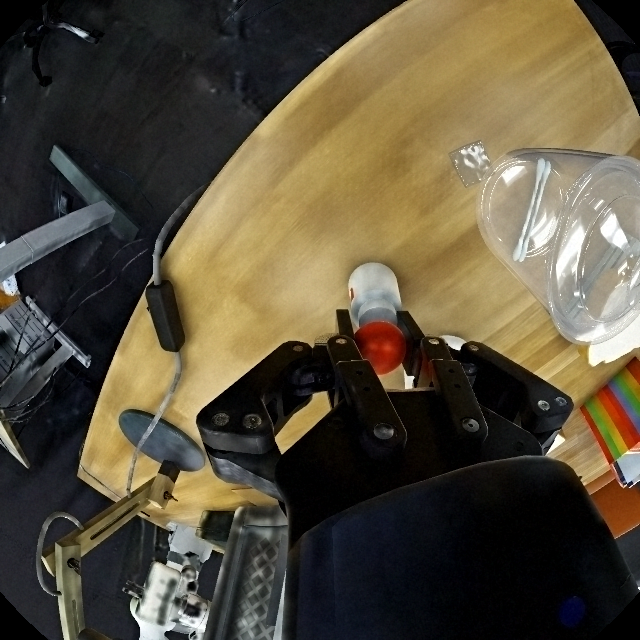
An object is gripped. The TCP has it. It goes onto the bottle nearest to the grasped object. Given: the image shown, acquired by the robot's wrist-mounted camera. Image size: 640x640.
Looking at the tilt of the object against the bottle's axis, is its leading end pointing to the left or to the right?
Left
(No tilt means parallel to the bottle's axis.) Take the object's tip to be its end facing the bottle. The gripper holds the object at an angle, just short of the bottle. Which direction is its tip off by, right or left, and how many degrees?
Left, 6.9 degrees
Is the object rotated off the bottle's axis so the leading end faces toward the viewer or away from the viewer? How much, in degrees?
6.8° away
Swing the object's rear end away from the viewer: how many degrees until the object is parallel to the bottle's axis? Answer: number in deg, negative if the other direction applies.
6.8
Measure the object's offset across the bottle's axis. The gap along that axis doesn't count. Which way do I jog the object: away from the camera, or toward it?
toward
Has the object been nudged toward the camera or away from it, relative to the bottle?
Away from it
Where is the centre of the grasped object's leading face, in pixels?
[377, 346]
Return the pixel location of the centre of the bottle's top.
[378, 324]
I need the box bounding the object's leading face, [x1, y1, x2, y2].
[349, 320, 404, 369]
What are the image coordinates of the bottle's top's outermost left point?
[358, 326]
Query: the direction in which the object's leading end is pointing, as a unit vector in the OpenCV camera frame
[0.00, -0.42, 0.91]
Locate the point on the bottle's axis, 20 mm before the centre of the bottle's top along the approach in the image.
[381, 346]
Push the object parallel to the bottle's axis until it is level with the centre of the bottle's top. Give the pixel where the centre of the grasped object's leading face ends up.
[375, 331]
